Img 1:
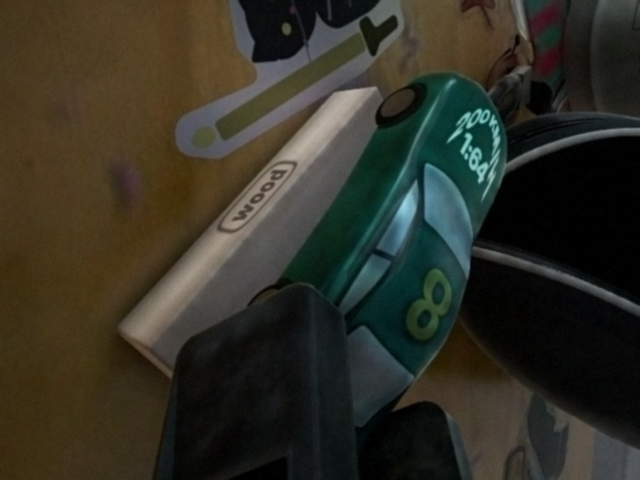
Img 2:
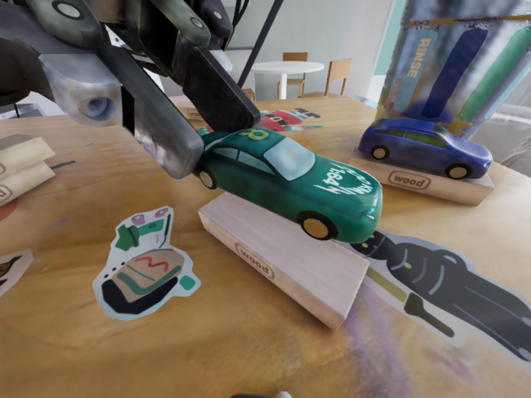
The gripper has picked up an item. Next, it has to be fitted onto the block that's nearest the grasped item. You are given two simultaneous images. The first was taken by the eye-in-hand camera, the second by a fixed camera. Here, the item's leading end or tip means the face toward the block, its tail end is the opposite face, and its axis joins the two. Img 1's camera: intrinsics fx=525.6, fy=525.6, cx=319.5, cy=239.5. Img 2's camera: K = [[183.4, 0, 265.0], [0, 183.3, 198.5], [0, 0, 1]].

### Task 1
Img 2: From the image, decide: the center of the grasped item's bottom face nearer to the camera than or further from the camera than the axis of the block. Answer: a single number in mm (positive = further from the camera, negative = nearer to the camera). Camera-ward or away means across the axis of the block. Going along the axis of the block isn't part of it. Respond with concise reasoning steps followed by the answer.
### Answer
Img 2: leading end at [270, 190], block at [271, 231]
Img 1: leading end at [354, 249], block at [308, 239]
Let g be the gap along the axis, d the offset away from img 2's camera, and s the offset to the right in img 2
s ≈ -0.2 mm
In img 2 it looks 15.9 mm out along the axis: 0.62 g + 0.78 d = 15.9
In img 1 it looks 8.4 mm out along the axis: 0.67 g - 0.74 d - 0.01 s = 8.4
Solving: g = 18.7 mm, d = 5.5 mm
So: +5.5
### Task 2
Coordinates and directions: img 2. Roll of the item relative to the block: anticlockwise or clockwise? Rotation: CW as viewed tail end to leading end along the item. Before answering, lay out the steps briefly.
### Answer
Across its leading end, its midline runs from [213, 168] to [354, 223]
Matched to the block, that would run from [218, 165] to [351, 229]
So it's rolled about 6° anticlockwise
So: Anticlockwise
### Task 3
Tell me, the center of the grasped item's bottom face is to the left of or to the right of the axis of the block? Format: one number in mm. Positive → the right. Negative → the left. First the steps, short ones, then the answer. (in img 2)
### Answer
Leading end at [270, 190], block at [271, 231]
Gap along the axis ≈ 18.6 mm
Pushed straight on, it lands at [270, 222]
Its miss has a component of 0.5 px to the left
Scale that way ≈ 2.23 px/mm
Offset = 0.5 / 2.23 = 0.2 mm
So: -0.2
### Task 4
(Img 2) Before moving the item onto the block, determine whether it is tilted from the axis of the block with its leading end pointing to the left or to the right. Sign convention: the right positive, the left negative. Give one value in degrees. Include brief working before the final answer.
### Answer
Leading end at [270, 190]
20 mm back along its center line: [272, 141]
If it were straight, that would be at [270, 142]
The difference has a component of 1.5 px to the right
At about 3.11 px/mm, that's 1.5 / 3.11 = 0.5 mm
Its tail end leans asin(0.5 / 20) = 1° that way, so its leading end points to the left
So: -1
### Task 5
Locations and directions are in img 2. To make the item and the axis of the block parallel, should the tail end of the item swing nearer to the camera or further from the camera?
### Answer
Nearer
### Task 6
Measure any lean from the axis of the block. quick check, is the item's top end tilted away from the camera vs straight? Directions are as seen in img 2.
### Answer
yes
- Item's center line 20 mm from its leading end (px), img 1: [449, 262]
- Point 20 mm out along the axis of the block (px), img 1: [380, 251]
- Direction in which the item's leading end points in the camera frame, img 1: [-0.66, -0.08, 0.75]
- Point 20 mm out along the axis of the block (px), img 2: [271, 197]
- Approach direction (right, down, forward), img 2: [0.02, 0.75, 0.66]
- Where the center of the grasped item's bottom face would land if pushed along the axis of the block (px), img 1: [288, 238]
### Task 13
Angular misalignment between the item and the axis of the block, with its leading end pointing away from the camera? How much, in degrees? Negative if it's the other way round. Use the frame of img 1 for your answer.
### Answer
+2
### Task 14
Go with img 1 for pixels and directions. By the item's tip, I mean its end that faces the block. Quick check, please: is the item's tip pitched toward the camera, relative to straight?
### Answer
No
